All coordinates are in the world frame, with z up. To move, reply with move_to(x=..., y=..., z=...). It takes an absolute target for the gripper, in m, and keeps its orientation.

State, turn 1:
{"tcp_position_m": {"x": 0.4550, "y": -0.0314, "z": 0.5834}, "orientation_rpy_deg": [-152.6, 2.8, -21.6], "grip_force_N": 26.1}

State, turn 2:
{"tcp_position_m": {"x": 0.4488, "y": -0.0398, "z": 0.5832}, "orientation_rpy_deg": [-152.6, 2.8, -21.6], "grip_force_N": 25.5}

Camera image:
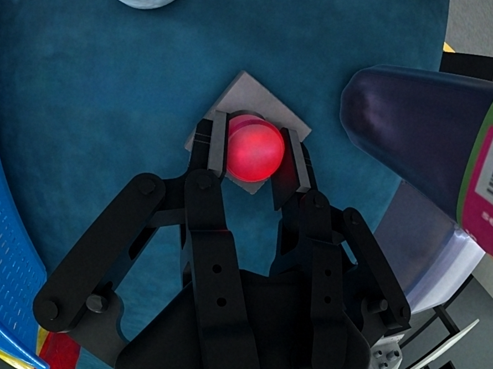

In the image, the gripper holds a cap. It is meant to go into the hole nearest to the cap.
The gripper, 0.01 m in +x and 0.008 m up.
move_to(x=0.4588, y=-0.0398, z=0.5912)
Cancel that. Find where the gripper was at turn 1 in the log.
{"x": 0.4550, "y": -0.0314, "z": 0.5834}
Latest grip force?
25.5 N
